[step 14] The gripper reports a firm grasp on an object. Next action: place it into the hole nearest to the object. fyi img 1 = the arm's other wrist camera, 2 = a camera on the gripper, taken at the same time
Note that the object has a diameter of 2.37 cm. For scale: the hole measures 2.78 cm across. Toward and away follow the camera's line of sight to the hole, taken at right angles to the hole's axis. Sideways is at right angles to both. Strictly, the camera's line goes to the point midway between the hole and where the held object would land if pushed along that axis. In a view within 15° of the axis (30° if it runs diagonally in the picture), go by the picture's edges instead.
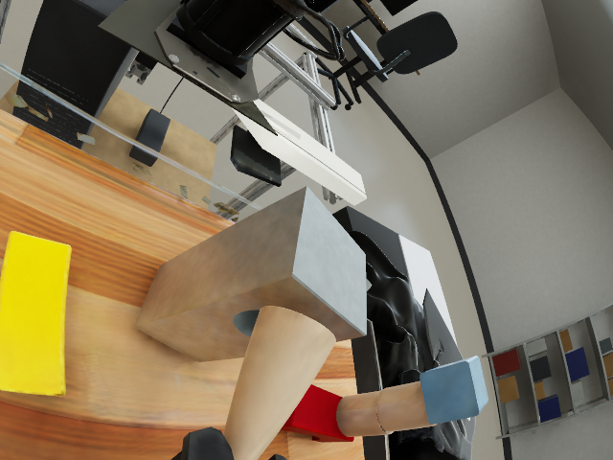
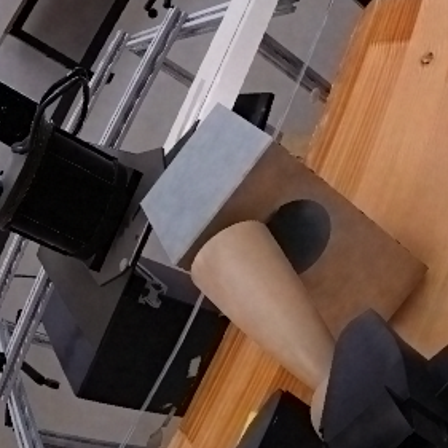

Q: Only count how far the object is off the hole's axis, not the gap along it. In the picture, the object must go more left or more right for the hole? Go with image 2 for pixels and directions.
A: More right

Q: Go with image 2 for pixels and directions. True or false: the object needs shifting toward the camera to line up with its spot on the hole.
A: False

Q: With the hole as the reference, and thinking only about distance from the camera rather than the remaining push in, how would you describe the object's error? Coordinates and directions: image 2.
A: Closer to the camera than the target

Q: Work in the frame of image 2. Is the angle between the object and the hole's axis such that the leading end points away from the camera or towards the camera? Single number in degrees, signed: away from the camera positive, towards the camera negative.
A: -17

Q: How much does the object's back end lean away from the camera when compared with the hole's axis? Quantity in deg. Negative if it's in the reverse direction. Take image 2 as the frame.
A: 17
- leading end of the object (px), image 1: [297, 327]
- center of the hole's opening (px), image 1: [270, 328]
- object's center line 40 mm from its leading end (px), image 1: [237, 454]
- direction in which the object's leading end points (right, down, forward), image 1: [0.37, -0.73, 0.57]
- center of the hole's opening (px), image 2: [292, 241]
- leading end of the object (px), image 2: [231, 256]
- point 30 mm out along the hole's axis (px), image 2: [351, 297]
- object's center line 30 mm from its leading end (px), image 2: [301, 341]
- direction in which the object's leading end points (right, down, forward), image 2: [-0.51, -0.49, 0.70]
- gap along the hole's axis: 8.6 mm
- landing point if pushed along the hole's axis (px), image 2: [218, 240]
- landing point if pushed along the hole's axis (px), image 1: [300, 302]

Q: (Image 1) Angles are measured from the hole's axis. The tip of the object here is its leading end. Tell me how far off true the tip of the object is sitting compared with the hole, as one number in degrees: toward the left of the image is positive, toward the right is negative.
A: -15°

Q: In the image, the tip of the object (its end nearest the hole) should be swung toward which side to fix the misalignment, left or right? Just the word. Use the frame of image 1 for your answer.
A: left
